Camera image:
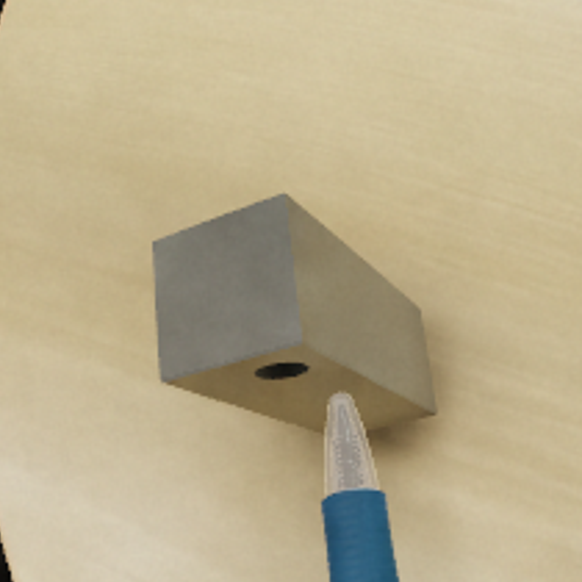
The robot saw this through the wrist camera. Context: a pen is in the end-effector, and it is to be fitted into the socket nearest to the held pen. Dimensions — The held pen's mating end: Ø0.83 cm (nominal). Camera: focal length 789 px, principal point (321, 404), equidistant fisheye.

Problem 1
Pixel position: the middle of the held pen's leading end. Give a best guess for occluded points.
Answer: (339, 396)

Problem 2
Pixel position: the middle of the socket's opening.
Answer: (281, 371)

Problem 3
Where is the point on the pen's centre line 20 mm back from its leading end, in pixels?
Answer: (355, 507)

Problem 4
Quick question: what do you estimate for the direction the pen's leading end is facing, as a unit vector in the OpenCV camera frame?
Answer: [-0.12, -0.91, 0.40]

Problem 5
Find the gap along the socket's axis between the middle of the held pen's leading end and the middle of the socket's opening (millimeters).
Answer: 4.8

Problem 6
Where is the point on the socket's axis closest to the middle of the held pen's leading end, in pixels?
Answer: (284, 398)

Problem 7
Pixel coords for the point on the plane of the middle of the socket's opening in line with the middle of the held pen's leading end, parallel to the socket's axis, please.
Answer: (336, 369)

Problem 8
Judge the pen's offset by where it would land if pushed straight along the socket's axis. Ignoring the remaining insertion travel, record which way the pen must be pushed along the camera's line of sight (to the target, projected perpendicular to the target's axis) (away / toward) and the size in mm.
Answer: Toward, 3.2 mm

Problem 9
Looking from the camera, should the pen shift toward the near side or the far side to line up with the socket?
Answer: Near side

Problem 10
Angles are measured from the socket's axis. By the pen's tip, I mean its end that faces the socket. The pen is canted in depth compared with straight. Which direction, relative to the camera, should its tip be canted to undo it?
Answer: Toward the camera

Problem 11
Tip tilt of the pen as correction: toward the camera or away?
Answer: As correction, the tip should be tilted 9.8° toward the camera.
